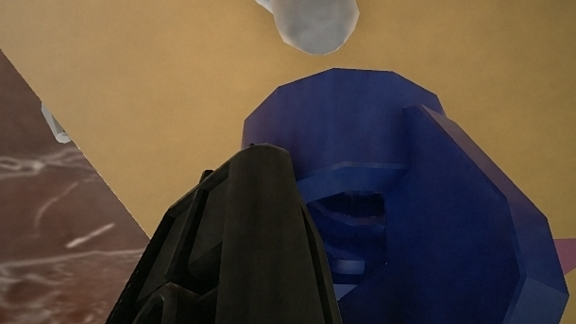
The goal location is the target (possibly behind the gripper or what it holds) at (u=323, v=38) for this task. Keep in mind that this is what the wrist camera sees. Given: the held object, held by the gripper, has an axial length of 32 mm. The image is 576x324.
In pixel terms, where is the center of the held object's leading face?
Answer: [345, 140]

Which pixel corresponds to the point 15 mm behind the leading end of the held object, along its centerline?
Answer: [359, 264]

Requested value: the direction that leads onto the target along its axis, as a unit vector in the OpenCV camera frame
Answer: [-0.17, -0.68, 0.71]

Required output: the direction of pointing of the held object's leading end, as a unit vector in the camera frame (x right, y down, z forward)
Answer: [-0.04, -0.68, 0.73]

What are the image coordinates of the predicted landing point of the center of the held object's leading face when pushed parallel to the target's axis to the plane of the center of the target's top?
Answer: [322, 58]

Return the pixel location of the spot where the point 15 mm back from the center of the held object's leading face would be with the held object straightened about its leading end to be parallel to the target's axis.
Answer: [379, 264]

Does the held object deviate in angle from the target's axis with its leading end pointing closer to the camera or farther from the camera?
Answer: farther

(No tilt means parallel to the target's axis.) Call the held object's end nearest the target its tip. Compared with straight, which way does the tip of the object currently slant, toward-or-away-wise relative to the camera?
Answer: Away from the camera

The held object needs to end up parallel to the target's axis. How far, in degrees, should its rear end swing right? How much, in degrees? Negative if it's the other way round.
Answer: 6.6

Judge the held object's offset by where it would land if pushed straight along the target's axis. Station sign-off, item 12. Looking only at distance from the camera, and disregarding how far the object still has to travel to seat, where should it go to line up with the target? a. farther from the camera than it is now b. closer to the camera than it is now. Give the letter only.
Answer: b

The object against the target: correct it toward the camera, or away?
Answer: toward the camera
